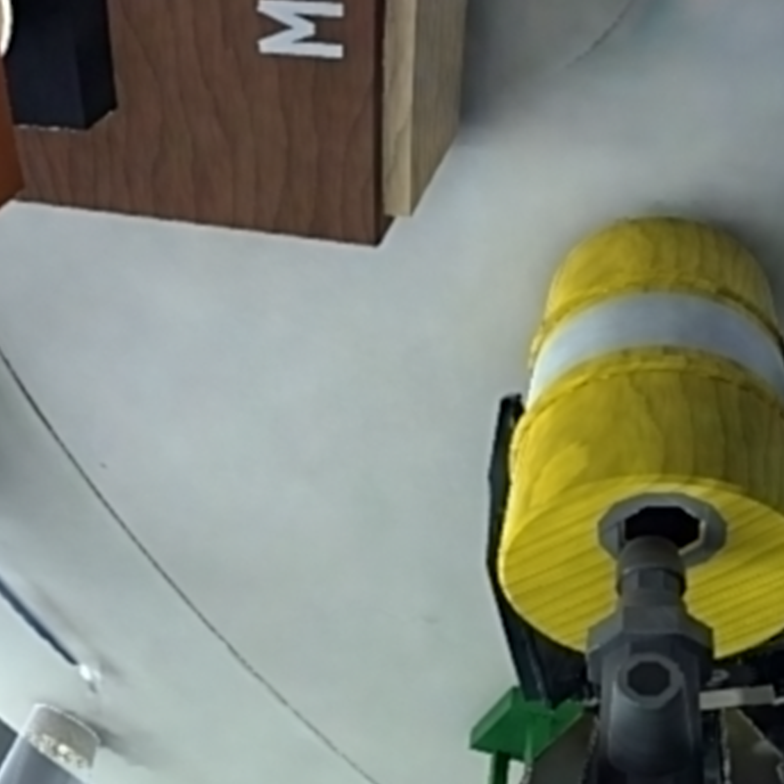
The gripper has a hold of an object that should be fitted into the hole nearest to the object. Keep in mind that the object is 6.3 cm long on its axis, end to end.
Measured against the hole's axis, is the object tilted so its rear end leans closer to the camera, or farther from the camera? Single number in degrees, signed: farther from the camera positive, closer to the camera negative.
-4.8
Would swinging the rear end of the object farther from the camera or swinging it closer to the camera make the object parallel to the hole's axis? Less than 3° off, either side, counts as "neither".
farther
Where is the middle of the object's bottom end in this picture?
[651, 553]
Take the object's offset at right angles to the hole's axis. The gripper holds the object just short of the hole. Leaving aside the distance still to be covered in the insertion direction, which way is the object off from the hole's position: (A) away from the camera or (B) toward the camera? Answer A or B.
A
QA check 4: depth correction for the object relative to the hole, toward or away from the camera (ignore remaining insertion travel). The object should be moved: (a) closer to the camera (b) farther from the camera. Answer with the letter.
a
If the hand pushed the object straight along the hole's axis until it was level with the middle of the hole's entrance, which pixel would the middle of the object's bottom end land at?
[651, 545]
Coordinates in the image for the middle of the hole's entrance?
[662, 534]
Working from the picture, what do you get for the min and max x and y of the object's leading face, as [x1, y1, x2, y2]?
[620, 532, 681, 572]
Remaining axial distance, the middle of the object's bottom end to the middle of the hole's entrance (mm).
2 mm
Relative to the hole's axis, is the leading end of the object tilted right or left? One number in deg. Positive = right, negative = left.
0.2
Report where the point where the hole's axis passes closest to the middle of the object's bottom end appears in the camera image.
[662, 542]
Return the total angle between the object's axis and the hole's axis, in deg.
4.8°
